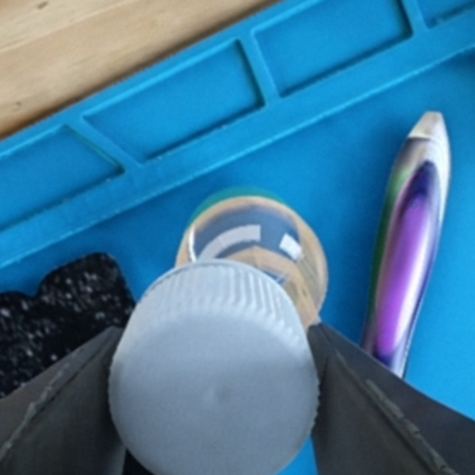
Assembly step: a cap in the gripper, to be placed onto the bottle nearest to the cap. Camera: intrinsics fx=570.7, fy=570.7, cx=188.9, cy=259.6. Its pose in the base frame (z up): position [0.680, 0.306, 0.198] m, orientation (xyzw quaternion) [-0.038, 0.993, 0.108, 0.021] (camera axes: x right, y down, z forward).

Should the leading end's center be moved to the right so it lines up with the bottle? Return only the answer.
yes

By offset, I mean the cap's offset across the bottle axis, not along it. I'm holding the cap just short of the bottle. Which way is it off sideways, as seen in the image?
Left.

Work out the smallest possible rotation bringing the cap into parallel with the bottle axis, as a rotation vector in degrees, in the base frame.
[2, -1, 0]

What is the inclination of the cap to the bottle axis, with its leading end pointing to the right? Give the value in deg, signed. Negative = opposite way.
1

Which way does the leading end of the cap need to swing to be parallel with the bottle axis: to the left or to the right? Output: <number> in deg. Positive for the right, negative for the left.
-1

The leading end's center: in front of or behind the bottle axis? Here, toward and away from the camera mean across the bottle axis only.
in front

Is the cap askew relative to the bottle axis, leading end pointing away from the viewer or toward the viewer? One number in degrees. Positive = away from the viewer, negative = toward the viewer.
-1

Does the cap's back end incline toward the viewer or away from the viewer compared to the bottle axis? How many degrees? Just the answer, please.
away, 1°

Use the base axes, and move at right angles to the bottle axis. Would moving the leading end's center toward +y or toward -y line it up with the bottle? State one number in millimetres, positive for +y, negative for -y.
2.7

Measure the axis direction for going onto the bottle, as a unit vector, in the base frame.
[0.00, 0.00, -1.00]

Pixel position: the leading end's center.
(215, 342)

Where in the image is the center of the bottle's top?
(260, 321)

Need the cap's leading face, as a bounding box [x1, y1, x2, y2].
[129, 258, 302, 420]

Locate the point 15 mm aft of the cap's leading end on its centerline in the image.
(213, 378)

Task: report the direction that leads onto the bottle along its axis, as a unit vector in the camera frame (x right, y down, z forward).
[0.05, -0.21, 0.98]

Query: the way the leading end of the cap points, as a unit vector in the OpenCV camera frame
[0.06, -0.24, 0.97]

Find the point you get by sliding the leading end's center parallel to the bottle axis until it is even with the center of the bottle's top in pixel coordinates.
(215, 305)

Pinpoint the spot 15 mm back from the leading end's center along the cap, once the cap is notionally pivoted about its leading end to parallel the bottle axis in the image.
(214, 375)

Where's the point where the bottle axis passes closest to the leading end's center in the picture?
(269, 360)

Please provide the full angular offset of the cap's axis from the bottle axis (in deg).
2°
